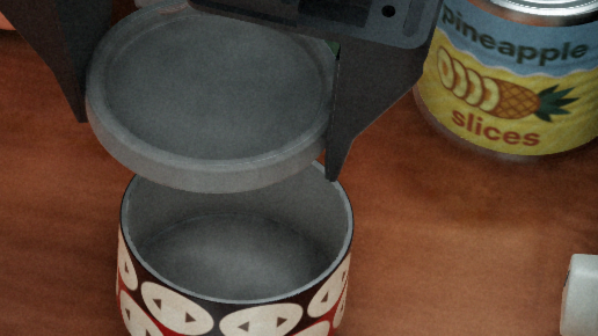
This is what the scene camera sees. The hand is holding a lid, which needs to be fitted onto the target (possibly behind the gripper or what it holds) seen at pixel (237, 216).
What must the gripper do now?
Move the lid 8.7 mm right and 10.3 mm to the near side. Then slide it straight on.
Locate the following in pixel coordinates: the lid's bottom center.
[213, 103]
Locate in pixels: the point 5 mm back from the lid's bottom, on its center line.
[214, 90]
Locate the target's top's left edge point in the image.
[118, 208]
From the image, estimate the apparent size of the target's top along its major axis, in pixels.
236 px
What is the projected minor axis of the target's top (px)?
171 px
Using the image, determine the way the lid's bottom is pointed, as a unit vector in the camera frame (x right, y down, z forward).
[-0.11, 0.74, 0.67]
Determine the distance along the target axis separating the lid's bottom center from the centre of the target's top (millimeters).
31.7 mm
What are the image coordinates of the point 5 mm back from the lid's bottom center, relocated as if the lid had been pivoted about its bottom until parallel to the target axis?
[214, 90]
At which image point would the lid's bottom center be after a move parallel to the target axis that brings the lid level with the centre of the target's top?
[207, 186]
